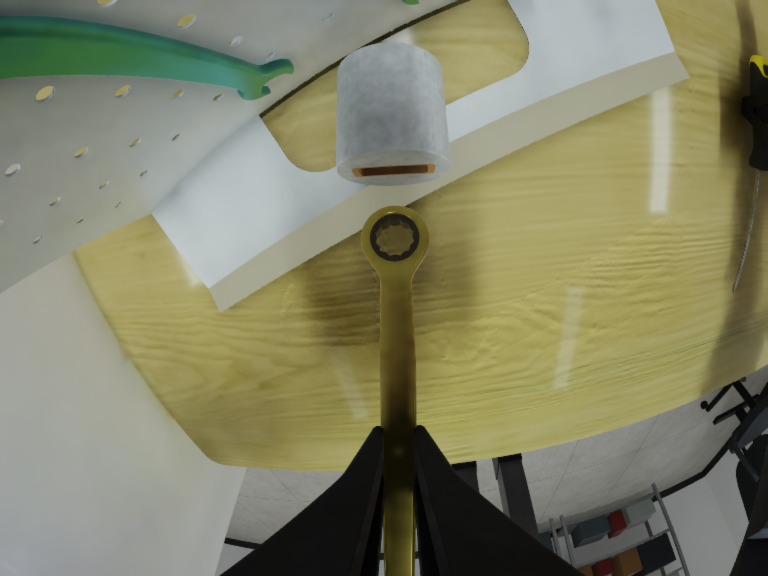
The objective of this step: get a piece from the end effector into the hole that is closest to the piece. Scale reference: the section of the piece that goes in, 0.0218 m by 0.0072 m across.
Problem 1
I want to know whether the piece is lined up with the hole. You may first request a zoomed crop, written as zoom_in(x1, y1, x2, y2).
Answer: zoom_in(240, 110, 620, 490)
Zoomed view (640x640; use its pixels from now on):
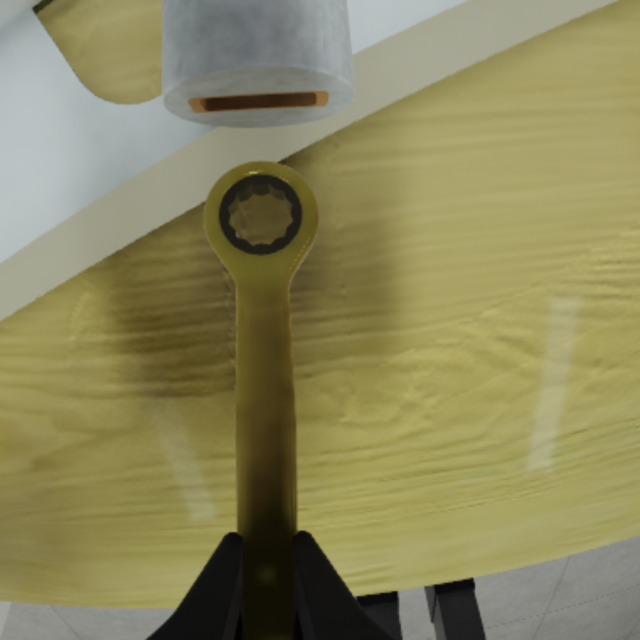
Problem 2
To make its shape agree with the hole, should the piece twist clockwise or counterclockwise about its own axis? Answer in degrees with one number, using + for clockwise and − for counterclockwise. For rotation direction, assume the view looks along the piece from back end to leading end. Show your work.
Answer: Across its leading end, its midline runs from (231, 166) to (288, 163)
Matched to the hole, that would run from (232, 166) to (288, 163)
So it's rolled about 1° clockwise
Answer: -1
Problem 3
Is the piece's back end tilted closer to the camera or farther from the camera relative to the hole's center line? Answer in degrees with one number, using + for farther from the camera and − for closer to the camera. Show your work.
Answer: If it were straight, the piece would be seen about 78° from end-on
It's seen about 70° from end-on
Its back end leans 78 - 70 = 8° closer to the camera, so its leading end points farther from the camera
Answer: -8
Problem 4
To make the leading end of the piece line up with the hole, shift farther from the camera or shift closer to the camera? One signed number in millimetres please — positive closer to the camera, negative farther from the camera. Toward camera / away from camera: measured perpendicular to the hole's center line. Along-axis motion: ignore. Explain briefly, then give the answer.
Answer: Leading end at (260, 164), hole at (258, 101)
Gap along the axis ≈ 12.5 mm
Pushed straight in, it lands at (257, 104)
Its miss has a component of 2.6 px farther from the camera
Scale that way ≈ 1.6 px/mm
Offset = 2.6 / 1.6 = 1.6 mm
Answer: +1.6
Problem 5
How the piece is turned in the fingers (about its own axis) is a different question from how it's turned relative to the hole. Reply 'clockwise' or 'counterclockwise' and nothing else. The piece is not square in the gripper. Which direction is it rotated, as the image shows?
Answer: counterclockwise
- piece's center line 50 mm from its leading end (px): (265, 426)
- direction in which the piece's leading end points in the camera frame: [-0.02, -0.99, 0.12]
